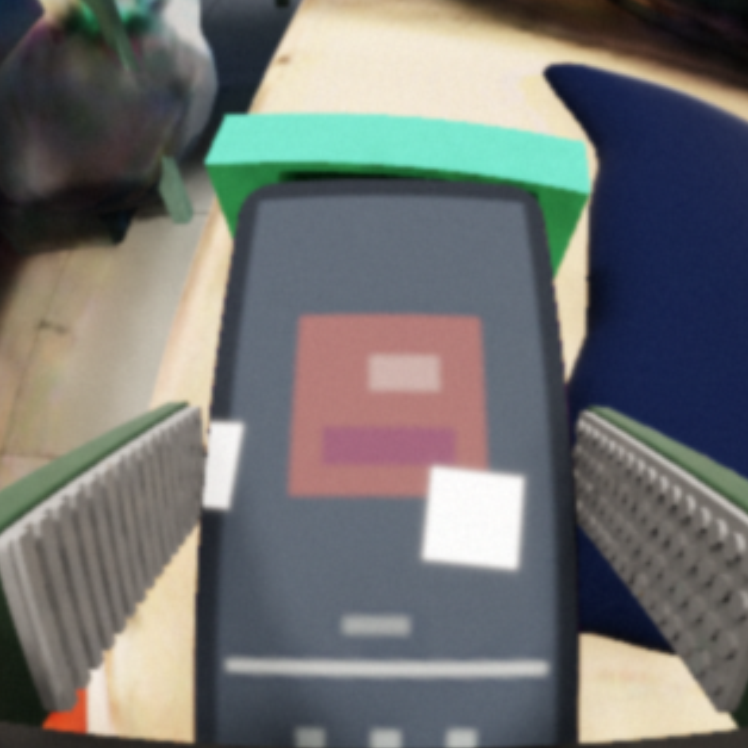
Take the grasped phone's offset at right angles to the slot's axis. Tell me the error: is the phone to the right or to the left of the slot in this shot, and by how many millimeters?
To the left, 4.5 millimeters
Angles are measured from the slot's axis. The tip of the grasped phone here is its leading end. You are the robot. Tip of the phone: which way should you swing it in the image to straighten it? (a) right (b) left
a
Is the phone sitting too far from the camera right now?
No
